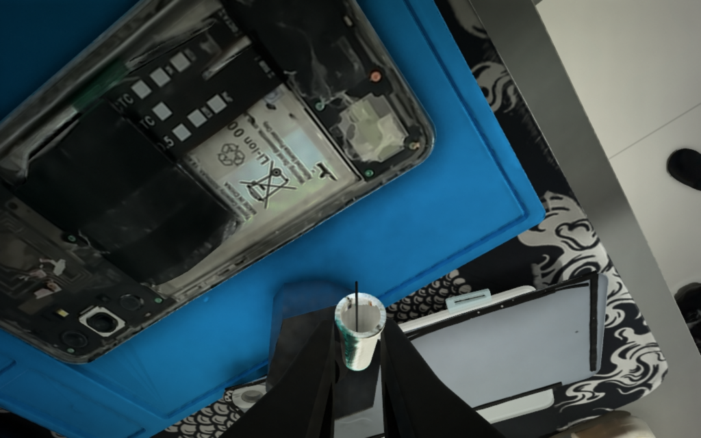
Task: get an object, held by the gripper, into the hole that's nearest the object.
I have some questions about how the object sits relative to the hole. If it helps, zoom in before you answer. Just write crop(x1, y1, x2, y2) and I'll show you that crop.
crop(270, 270, 410, 410)
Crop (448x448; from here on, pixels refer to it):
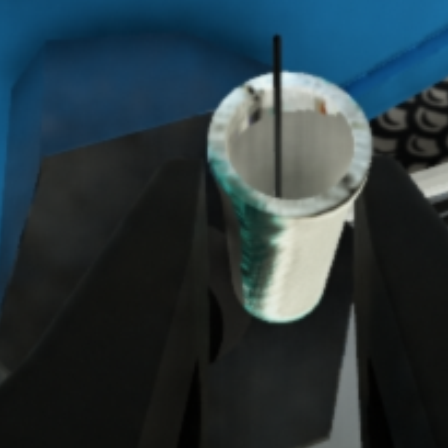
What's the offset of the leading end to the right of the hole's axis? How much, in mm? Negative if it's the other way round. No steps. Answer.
7.0
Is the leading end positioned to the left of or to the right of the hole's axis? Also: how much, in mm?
7.0 mm right
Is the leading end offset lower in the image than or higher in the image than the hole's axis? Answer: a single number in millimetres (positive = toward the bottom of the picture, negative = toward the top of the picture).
0.2
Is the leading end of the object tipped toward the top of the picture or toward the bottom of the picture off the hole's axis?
Down
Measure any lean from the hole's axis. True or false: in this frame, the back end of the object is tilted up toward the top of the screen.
True
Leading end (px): (278, 282)
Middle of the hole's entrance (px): (183, 292)
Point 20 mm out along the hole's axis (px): (215, 244)
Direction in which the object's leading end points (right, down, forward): [-0.02, 0.69, 0.72]
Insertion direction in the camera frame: [-0.16, 0.45, 0.88]
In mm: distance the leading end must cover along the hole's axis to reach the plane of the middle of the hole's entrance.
Hard to tell when looking along the axis: about 0 to 14 mm. A side view would settle it.
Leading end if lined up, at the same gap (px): (193, 277)
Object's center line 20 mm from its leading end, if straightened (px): (328, 230)
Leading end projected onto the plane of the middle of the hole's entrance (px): (264, 297)
